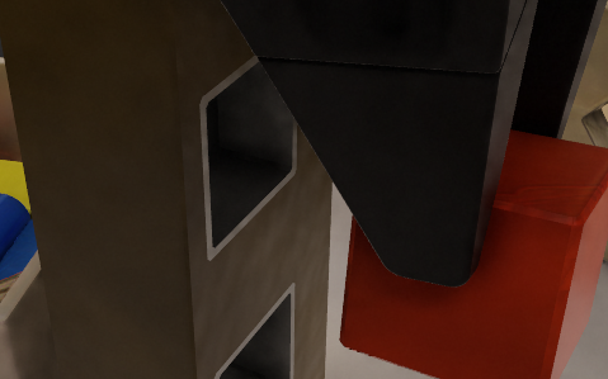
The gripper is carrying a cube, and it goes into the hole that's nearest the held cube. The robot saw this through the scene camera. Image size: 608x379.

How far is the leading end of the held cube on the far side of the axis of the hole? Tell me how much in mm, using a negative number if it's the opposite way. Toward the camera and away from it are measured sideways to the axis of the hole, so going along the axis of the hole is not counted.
-15.5

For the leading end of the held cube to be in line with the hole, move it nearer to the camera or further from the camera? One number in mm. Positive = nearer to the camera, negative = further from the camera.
-15.5

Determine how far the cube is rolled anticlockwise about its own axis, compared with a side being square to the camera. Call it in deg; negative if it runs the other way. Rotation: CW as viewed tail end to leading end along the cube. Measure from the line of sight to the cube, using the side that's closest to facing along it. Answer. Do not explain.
+25.7

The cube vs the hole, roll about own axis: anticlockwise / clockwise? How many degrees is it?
Clockwise, 10.6°

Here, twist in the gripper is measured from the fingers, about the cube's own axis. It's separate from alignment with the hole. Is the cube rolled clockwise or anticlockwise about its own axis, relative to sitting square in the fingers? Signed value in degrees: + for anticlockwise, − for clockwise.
-5.5

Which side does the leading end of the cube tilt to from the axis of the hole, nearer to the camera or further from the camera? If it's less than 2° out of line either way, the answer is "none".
none

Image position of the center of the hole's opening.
[253, 140]

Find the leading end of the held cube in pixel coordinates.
[384, 225]

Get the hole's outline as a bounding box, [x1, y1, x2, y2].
[205, 33, 293, 250]

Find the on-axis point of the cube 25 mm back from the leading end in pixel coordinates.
[557, 270]

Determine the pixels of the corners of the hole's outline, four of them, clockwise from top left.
[205, 104], [293, 33], [292, 169], [212, 250]

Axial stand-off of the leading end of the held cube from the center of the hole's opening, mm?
32.3 mm

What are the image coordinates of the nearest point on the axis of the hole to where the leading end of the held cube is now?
[424, 184]

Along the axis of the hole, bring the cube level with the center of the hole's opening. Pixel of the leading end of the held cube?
[204, 173]
